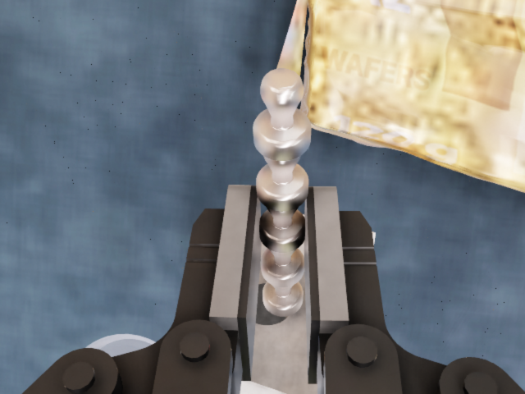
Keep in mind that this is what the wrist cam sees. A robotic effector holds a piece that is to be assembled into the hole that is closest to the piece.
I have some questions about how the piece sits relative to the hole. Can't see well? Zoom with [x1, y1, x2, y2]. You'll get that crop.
[180, 180, 390, 390]
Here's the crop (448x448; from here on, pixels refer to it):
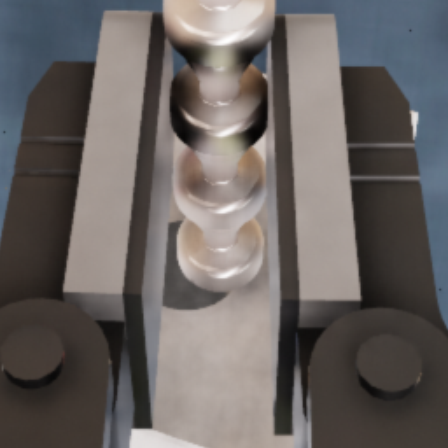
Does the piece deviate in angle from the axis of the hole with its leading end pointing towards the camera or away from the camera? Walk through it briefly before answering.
Leading end at (220, 255)
30 mm back along its center line: (219, 124)
If it were straight, that would be at (218, 94)
The difference has a component of 27.9 px towards the camera
At about 6.57 px/mm, that's 27.9 / 6.57 = 4.2 mm
Its tail end leans asin(4.2 / 30) = 8° that way, so its leading end points away from the camera
=> away
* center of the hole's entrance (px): (187, 263)
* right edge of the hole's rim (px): (242, 262)
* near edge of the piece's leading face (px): (221, 294)
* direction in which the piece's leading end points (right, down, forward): [0.03, 0.62, 0.79]
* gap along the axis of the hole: 1.6 mm
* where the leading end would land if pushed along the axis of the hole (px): (220, 263)
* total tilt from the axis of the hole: 8°
